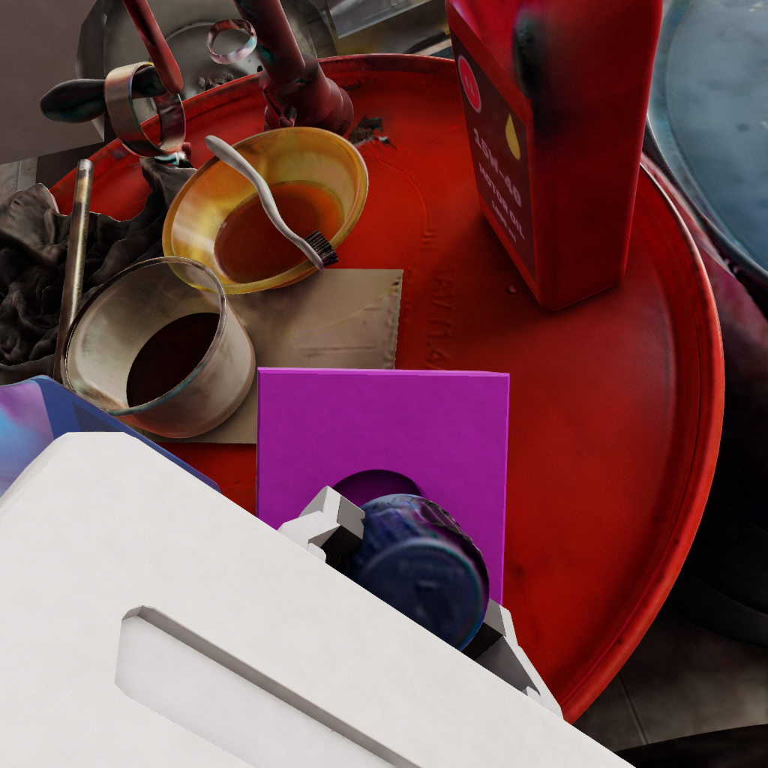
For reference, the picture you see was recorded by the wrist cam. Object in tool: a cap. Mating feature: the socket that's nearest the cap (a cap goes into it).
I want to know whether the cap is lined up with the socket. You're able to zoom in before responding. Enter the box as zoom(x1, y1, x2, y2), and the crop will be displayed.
zoom(250, 400, 540, 690)
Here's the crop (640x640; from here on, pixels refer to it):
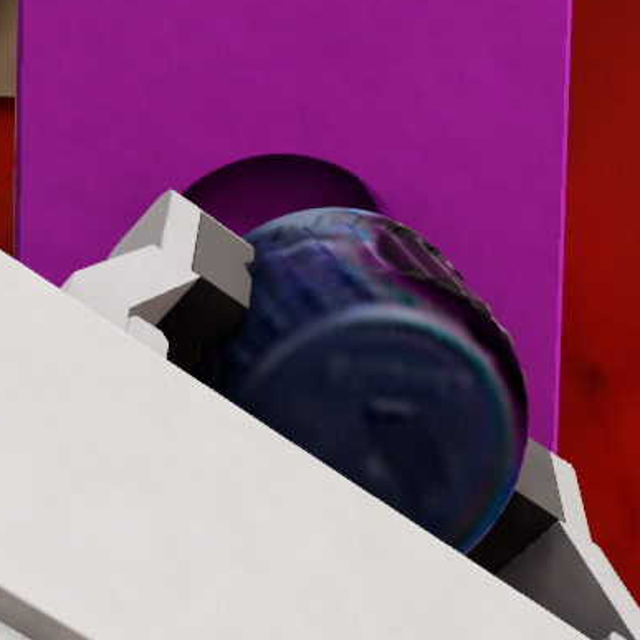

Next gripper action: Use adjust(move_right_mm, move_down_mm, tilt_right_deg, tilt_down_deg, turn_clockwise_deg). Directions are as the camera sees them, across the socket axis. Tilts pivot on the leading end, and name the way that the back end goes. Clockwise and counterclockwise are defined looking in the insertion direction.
adjust(-0.3, 0.4, 0, -1, 0)
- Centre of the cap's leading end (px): (325, 366)
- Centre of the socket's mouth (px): (275, 296)
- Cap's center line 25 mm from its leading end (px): (369, 434)
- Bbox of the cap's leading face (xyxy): [164, 207, 478, 522]
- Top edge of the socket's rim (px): (275, 153)
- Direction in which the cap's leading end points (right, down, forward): [-0.21, -0.07, 0.97]

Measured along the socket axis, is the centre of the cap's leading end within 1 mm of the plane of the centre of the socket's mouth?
No
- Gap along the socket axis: 36.9 mm
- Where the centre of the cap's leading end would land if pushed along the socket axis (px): (277, 294)
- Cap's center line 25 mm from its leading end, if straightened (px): (368, 431)
